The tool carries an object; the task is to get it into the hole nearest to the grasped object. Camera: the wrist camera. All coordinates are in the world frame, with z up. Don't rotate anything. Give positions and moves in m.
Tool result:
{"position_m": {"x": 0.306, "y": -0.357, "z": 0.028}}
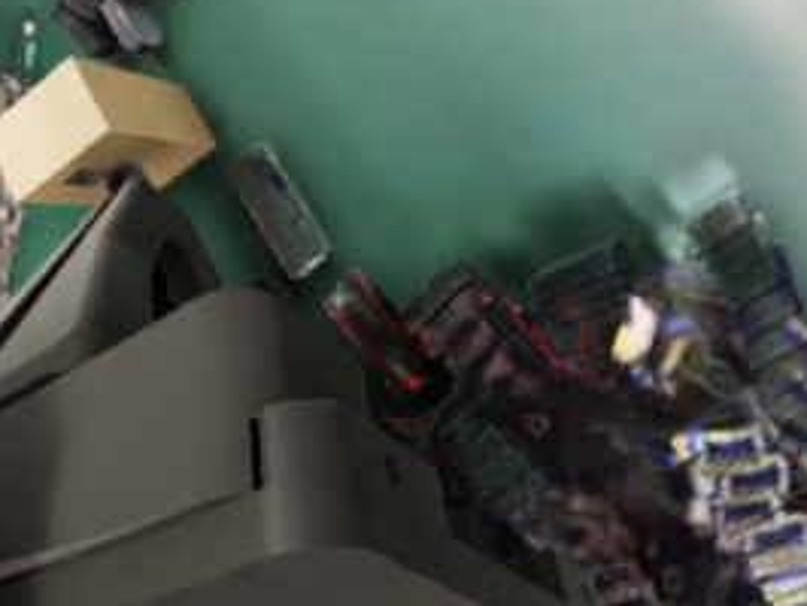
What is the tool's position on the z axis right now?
0.028 m
